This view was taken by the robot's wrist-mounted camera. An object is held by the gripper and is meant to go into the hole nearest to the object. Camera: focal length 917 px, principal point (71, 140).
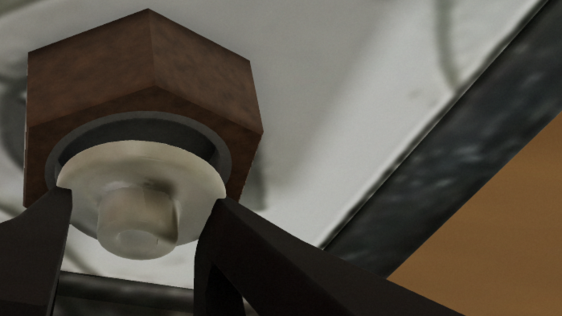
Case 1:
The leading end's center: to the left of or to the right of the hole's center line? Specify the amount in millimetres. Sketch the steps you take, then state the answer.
Leading end at (140, 187), hole at (137, 173)
Gap along the axis ≈ 6.8 mm
Pushed straight in, it lands at (138, 157)
Its miss has a component of 1.9 px to the right
Scale that way ≈ 5.41 px/mm
Offset = 1.9 / 5.41 = 0.4 mm
Answer: right, 0.4 mm
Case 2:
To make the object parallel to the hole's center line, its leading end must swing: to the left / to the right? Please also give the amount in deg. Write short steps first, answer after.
Leading end at (140, 187)
10 mm back along its center line: (137, 235)
If it were straight, that would be at (144, 234)
The difference has a component of 7.6 px to the left
At about 5.84 px/mm, that's 7.6 / 5.84 = 1.3 mm
Its rear end leans asin(1.3 / 10) = 7° that way, so its leading end points to the right
Answer: left, 7°
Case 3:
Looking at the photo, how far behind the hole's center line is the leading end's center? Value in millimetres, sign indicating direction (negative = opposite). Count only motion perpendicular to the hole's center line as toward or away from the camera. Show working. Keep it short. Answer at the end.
Leading end at (140, 187), hole at (137, 173)
Gap along the axis ≈ 6.8 mm
Pushed straight in, it lands at (138, 157)
Its miss has a component of 15.1 px toward the viewer
Scale that way ≈ 3.33 px/mm
Offset = 15.1 / 3.33 = 4.5 mm
Answer: -4.5
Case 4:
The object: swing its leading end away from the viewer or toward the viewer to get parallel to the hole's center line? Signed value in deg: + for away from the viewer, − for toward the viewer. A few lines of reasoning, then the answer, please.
If it were straight, the object would be seen about 53° from end-on
It's seen about 56° from end-on
Its rear end leans 56 - 53 = 3° away from the viewer, so its leading end points toward the viewer
Answer: +3
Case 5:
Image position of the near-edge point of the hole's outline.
(133, 118)
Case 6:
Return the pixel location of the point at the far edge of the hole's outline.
(141, 220)
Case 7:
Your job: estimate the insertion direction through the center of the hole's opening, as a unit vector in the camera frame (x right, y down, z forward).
[-0.02, -0.77, 0.64]
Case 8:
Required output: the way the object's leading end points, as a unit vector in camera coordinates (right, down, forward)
[0.11, -0.80, 0.59]
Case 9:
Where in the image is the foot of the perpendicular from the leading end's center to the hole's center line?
(140, 202)
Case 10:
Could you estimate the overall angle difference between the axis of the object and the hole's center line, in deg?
8°
